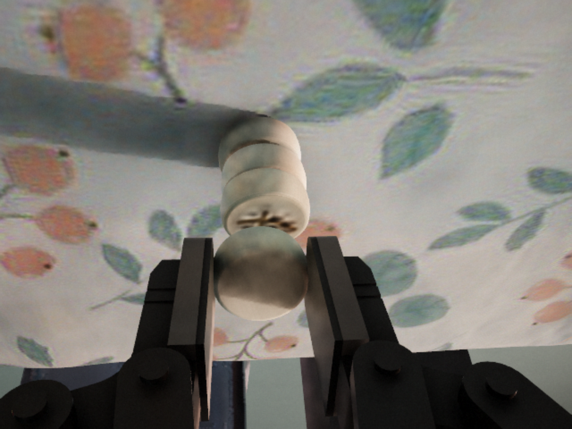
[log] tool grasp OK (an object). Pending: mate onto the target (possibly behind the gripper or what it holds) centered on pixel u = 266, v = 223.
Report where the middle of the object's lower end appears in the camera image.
(259, 262)
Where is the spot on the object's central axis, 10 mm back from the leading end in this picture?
(261, 286)
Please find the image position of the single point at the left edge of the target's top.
(222, 225)
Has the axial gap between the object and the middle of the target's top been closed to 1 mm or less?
No
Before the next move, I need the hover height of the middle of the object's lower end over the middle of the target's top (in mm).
11
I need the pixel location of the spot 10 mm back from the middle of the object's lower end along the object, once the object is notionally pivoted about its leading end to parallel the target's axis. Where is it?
(261, 295)
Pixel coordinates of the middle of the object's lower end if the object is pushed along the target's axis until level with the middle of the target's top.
(257, 228)
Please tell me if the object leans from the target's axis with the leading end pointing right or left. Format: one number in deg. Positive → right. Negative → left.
-1
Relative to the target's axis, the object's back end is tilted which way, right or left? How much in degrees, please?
1° right
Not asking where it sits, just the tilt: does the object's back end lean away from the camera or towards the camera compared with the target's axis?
Towards
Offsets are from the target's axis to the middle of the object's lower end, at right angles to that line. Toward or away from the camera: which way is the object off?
Away from the camera
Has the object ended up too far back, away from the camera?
Yes
